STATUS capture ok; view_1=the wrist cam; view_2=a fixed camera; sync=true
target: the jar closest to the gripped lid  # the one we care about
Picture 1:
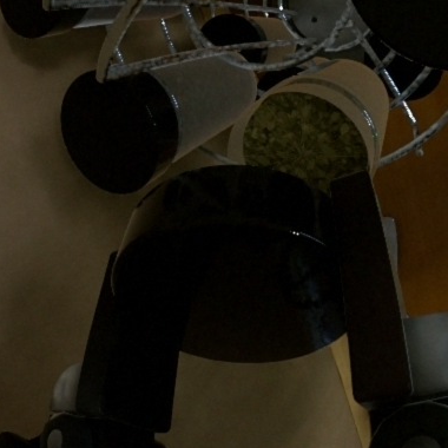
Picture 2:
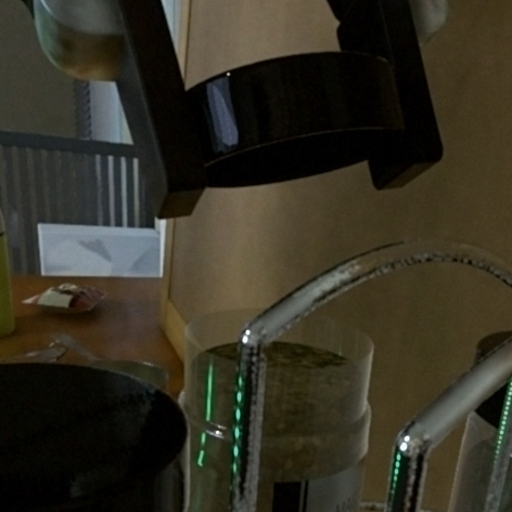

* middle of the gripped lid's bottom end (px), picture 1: (240, 258)
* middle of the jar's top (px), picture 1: (302, 155)
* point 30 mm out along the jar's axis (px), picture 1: (266, 201)
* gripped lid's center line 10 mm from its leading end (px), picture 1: (236, 300)
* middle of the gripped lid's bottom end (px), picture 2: (299, 161)
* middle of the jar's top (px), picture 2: (279, 368)
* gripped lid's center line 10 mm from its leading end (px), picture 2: (287, 109)
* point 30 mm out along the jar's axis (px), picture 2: (289, 229)
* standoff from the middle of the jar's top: 43 mm
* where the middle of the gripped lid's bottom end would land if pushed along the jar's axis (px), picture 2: (284, 358)
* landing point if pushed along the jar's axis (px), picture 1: (298, 176)
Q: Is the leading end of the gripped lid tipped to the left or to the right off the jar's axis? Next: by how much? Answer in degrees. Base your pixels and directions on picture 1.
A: 19° left
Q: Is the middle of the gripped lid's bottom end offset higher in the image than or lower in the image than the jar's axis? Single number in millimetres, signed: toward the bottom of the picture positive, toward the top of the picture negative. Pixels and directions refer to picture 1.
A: +7
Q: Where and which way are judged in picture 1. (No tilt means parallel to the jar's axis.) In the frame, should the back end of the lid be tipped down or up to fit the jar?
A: up
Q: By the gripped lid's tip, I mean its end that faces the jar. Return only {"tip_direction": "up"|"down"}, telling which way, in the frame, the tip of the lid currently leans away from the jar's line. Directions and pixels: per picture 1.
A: {"tip_direction": "up"}
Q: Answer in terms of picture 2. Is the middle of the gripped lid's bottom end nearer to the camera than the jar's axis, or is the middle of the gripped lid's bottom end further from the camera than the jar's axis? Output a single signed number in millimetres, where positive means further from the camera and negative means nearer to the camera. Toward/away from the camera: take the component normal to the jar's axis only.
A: +7
